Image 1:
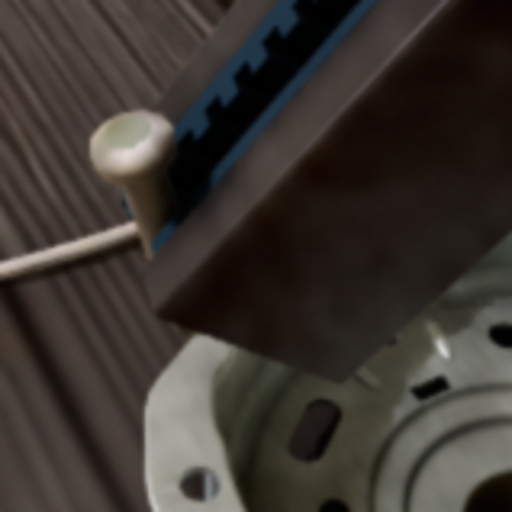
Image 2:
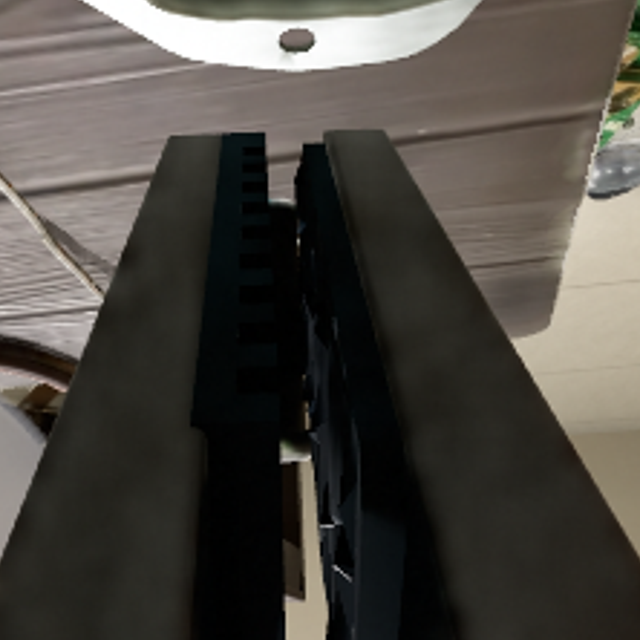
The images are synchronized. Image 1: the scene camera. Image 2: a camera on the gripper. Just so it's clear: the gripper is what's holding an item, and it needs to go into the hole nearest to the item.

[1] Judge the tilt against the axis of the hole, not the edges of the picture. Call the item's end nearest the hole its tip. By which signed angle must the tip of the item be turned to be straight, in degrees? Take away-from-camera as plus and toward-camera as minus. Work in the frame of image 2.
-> +15°
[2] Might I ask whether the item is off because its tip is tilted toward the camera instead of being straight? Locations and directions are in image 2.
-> Yes
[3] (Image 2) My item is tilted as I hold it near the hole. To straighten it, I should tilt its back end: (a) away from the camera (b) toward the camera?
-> b
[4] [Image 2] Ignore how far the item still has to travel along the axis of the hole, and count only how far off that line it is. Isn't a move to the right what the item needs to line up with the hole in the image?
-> Yes
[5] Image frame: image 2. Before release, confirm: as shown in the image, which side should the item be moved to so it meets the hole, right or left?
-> Right
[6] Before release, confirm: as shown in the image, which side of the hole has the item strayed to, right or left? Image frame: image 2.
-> Left
